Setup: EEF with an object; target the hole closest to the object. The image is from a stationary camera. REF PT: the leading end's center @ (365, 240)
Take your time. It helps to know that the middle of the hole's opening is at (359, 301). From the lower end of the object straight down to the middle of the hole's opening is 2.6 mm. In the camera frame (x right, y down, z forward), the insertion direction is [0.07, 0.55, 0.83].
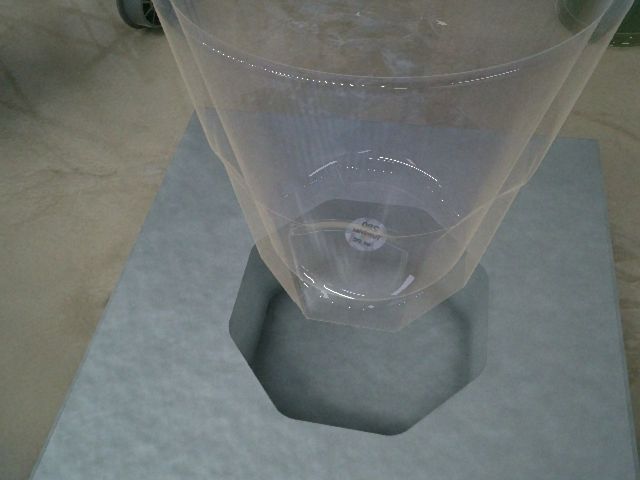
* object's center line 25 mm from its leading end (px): (369, 185)
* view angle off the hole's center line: 27°
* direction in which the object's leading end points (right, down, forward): [0.03, 0.59, 0.81]
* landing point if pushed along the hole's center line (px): (365, 244)
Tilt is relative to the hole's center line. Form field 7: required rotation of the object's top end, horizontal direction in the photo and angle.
Left, 2°
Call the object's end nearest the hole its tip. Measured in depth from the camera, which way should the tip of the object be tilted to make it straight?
Away from the camera
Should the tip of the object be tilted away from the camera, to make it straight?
Yes
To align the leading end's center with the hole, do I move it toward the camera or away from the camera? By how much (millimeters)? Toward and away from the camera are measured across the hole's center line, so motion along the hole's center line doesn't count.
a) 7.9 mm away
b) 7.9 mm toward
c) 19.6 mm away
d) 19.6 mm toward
d
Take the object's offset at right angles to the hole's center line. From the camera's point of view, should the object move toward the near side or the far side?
Toward the near side.
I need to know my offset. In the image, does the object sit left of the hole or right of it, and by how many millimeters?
Right of it, 2.0 mm
